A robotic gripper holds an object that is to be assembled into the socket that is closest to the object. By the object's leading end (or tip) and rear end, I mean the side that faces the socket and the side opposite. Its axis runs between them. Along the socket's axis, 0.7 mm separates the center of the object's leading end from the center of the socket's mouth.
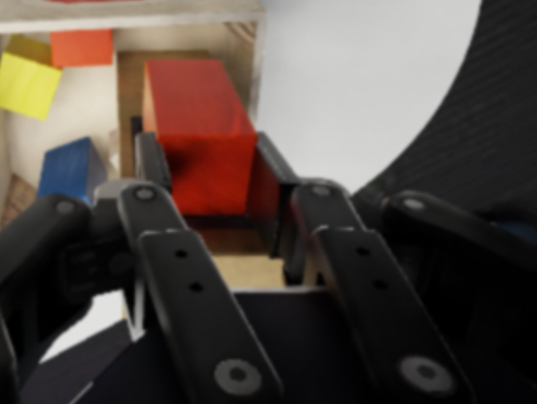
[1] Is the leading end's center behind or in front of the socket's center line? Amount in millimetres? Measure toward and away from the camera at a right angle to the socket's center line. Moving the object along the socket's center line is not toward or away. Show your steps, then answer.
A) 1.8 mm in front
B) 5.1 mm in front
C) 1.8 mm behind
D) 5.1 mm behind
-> Leading end at (187, 164), socket at (185, 163)
Gap along the axis ≈ 0.7 mm
Pushed straight in, it lands at (187, 166)
Its miss has a component of 2.9 px toward the viewer
Scale that way ≈ 1.58 px/mm
Offset = 2.9 / 1.58 = 1.8 mm
=> A

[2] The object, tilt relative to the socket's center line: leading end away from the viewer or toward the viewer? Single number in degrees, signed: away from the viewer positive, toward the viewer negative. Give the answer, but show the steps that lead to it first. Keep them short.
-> Leading end at (187, 164)
20 mm back along its center line: (192, 115)
If it were straight, that would be at (190, 115)
The difference has a component of 0.6 px away from the viewer
At about 1.45 px/mm, that's 0.6 / 1.45 = 0.4 mm
Its rear end leans asin(0.4 / 20) = 1° that way, so its leading end points toward the viewer
=> -1

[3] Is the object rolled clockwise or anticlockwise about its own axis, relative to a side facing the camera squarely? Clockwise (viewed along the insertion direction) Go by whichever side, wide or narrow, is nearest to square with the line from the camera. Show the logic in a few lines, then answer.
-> Across its leading end, its midline runs from (147, 164) to (228, 165)
Square to the camera, that would run from (147, 160) to (228, 169)
So it's rolled about 10° anticlockwise
=> anticlockwise
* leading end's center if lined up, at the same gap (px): (185, 161)
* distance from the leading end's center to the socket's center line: 2.0 mm
